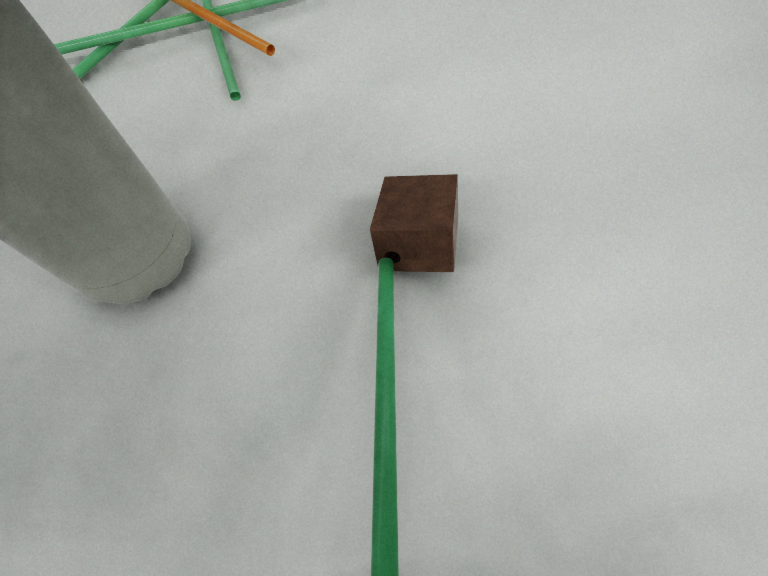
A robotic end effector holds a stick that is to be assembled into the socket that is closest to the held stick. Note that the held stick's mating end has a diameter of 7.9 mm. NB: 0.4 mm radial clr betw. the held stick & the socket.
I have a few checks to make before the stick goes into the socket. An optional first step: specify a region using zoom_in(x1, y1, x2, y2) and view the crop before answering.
zoom_in(330, 220, 430, 320)
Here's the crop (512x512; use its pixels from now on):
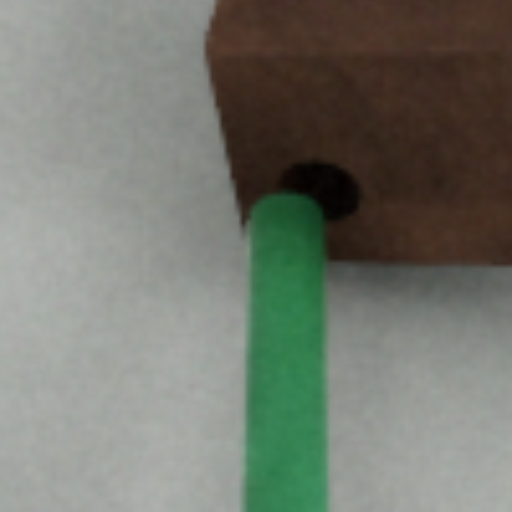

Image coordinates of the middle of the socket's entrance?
(318, 192)

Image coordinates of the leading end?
(286, 222)

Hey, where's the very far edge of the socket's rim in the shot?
(312, 221)

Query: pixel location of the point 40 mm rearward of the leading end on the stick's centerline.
(286, 504)

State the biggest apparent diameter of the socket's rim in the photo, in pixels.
86 px

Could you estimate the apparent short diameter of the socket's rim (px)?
59 px

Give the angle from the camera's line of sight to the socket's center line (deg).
45°

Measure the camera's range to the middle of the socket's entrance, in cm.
21.9 cm

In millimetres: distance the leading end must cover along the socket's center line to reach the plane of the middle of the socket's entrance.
2 mm

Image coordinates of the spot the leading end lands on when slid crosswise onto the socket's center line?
(316, 203)

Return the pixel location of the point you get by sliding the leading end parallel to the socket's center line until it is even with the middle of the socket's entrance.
(288, 210)

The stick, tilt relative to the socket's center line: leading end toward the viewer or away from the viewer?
Away

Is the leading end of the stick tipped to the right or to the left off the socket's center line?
Left

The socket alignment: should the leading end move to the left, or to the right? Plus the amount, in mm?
Right, 3 mm

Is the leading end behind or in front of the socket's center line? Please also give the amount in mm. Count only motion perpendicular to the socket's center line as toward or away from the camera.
Behind, 4 mm
